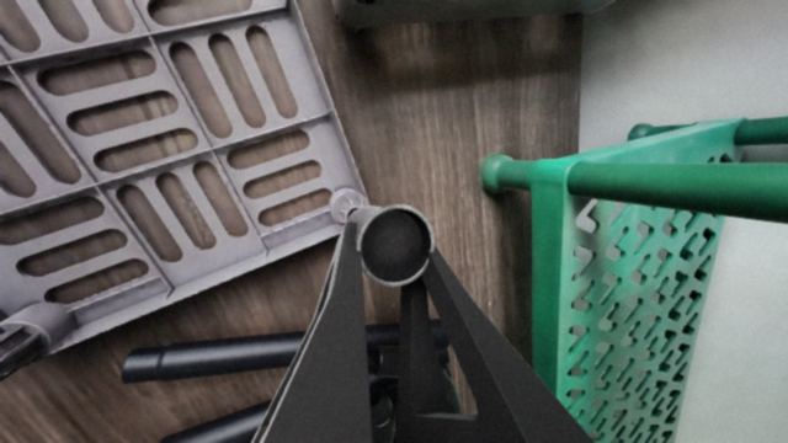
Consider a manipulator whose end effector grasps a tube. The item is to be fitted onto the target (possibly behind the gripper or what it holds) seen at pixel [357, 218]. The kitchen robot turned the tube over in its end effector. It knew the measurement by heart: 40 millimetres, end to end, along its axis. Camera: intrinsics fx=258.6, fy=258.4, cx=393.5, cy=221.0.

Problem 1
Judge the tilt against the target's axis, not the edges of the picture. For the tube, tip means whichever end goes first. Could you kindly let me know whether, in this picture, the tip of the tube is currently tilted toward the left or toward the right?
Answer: The tip is tilted toward the left.
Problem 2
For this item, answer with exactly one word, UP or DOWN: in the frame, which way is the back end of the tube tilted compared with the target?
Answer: UP
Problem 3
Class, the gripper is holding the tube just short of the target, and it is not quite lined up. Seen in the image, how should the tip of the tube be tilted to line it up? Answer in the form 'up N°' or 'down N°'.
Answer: up 6.8°
